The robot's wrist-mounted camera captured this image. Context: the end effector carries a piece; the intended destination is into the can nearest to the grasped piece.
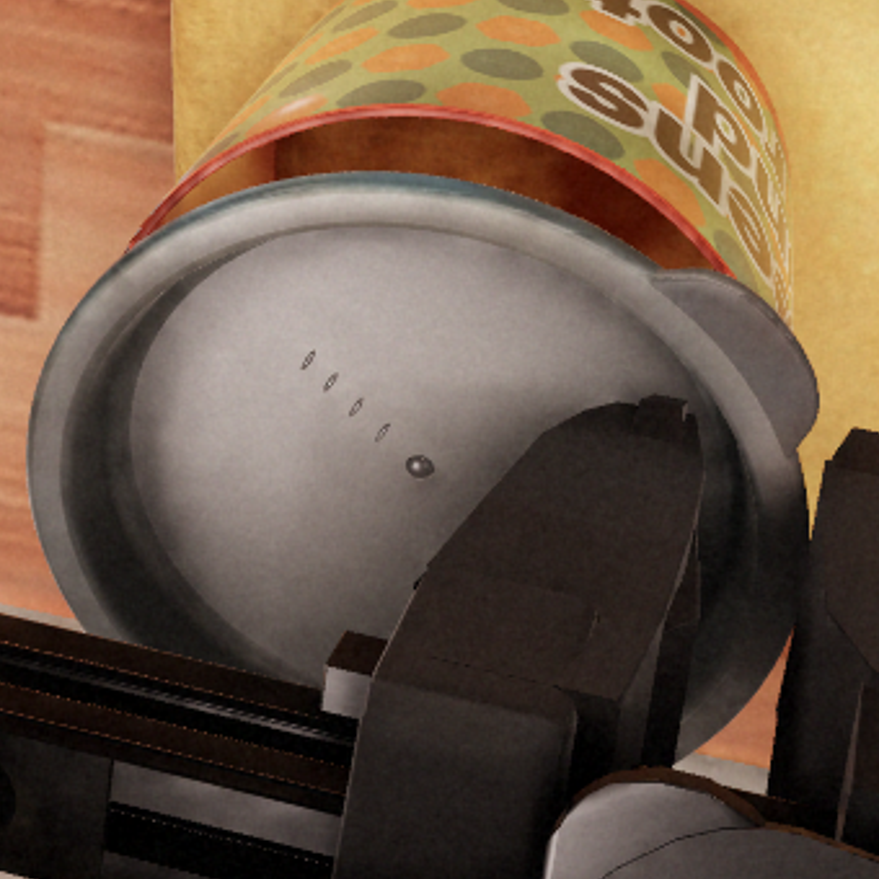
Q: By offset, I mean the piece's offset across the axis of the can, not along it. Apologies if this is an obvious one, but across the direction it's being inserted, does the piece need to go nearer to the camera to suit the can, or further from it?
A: nearer
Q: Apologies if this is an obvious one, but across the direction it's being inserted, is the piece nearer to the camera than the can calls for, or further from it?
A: further
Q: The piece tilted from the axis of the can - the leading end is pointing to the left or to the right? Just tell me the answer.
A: left
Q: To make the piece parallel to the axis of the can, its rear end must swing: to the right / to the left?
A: left
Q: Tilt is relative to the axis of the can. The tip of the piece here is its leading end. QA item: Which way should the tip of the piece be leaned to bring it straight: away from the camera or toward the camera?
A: The tip should be leaned 5° away from the camera.
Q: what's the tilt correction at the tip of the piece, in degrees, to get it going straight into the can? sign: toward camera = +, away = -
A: -5°
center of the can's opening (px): [431, 438]
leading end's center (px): [423, 476]
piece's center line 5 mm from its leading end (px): [412, 516]
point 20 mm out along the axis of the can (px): [375, 587]
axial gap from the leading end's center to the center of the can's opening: 3.2 mm
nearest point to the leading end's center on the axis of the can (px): [423, 459]
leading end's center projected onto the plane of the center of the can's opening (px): [431, 454]
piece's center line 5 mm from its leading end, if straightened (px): [410, 511]
